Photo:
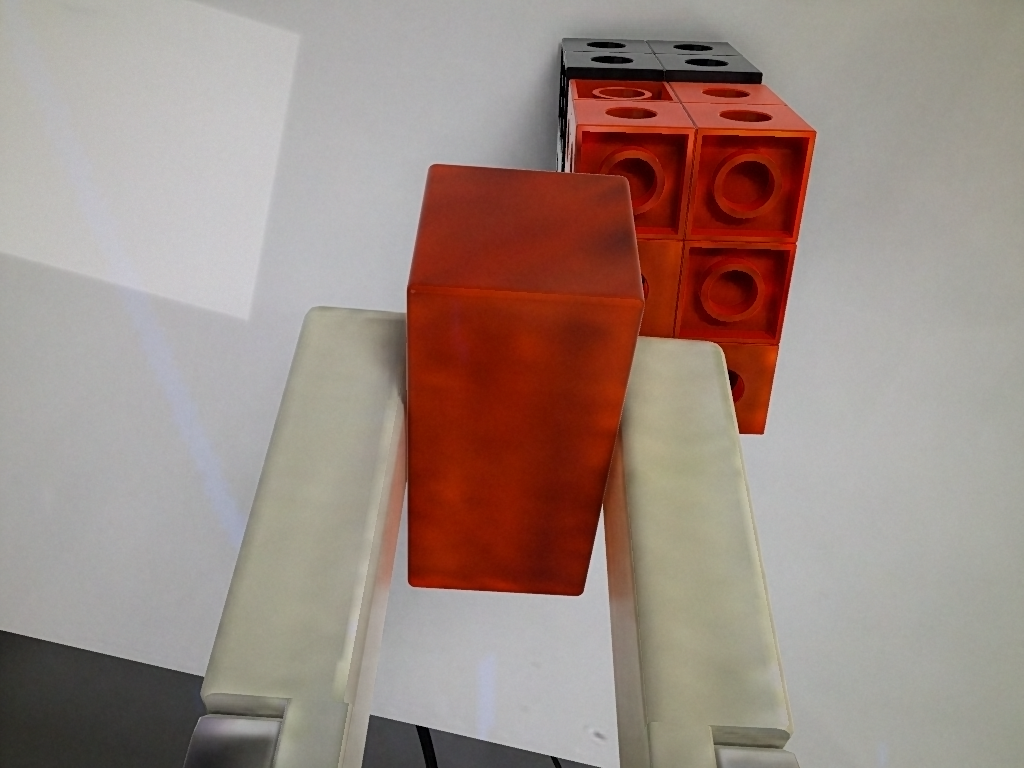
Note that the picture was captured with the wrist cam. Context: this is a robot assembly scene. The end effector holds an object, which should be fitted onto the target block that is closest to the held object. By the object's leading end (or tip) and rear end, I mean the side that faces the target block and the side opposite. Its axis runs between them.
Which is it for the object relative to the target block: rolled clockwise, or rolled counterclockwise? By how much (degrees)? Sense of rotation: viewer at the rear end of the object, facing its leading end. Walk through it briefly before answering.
Across its leading end, its midline runs from (425, 327) to (600, 339)
Matched to the target block, that would run from (425, 331) to (601, 335)
So it's rolled about 3° clockwise
=> 3 degrees clockwise
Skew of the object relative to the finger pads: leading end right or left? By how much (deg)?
0 degrees
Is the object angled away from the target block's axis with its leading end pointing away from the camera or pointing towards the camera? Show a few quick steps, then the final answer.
If it were straight, the object would be seen about 25° from end-on
It's seen about 39° from end-on
Its rear end leans 39 - 25 = 14° away from the camera, so its leading end points towards the camera
=> Towards
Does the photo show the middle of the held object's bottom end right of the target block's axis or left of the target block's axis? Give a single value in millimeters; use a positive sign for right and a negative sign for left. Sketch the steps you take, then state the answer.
Leading end at (513, 333), target block at (677, 292)
Gap along the axis ≈ 15.2 mm
Pushed straight on, it lands at (515, 296)
Its miss has a component of 161.3 px left
Scale that way ≈ 5.75 px/mm
Offset = 161.3 / 5.75 = 28.1 mm
=> -28.1
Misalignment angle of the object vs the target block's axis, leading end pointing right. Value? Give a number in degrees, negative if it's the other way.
2
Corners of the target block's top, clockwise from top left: (574, 122), (820, 129), (765, 437), (558, 430)
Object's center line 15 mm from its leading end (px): (511, 397)
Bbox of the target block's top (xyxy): [558, 122, 820, 437]
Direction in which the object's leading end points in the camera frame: [0.02, -0.67, 0.74]
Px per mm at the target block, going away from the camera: 5.3
